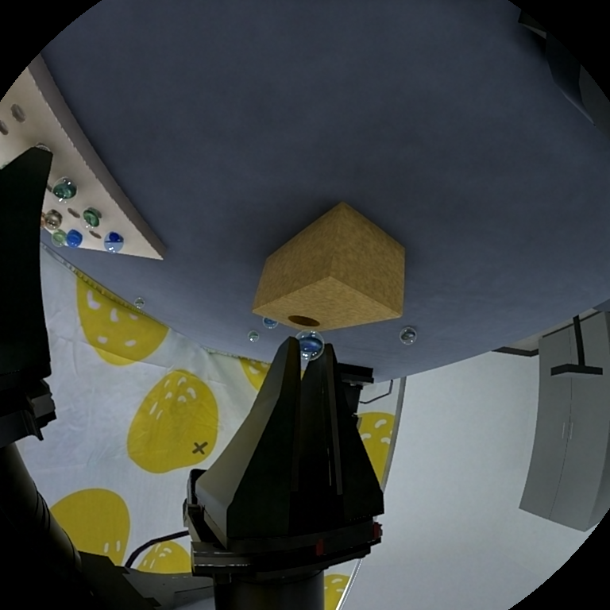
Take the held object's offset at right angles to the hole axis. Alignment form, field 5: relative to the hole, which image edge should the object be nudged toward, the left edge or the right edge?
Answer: Left edge
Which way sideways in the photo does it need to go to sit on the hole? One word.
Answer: left
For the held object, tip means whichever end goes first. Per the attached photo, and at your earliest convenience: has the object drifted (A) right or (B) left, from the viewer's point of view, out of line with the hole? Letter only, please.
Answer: A
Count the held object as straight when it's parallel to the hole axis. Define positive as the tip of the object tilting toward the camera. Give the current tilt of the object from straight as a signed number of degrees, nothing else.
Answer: -23.6
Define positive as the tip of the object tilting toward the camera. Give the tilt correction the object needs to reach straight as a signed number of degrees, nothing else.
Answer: 23.6
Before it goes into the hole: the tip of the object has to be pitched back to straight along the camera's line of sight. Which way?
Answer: Toward the lens
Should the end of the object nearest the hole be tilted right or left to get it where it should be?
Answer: right
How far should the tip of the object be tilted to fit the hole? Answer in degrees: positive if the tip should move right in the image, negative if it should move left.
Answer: +9.2°
